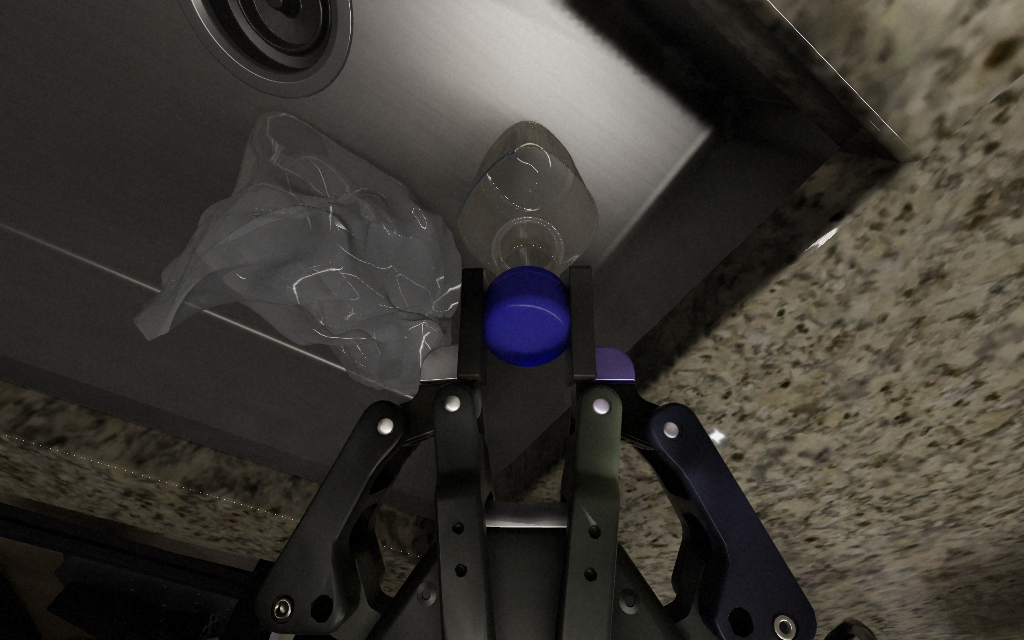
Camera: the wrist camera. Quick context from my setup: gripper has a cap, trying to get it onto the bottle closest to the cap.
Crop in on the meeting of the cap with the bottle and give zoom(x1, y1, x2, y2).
zoom(430, 190, 600, 360)
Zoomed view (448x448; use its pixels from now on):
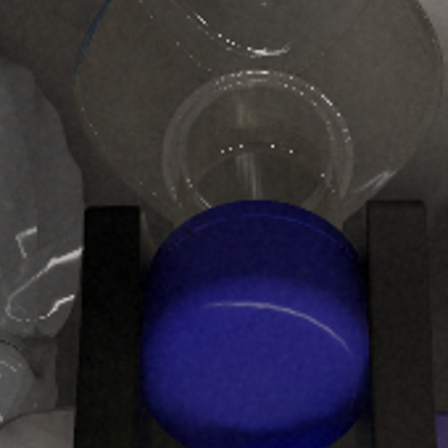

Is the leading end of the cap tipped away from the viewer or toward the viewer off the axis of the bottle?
Toward

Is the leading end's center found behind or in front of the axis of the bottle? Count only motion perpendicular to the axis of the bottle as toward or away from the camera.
Behind
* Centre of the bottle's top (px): [258, 220]
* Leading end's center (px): [255, 296]
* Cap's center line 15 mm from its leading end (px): [255, 365]
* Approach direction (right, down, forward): [0.03, -0.56, 0.83]
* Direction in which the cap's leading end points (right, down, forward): [0.03, -0.60, 0.80]
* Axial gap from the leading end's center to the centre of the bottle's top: 18.3 mm
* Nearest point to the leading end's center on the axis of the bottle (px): [258, 283]
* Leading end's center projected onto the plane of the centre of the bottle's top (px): [255, 233]
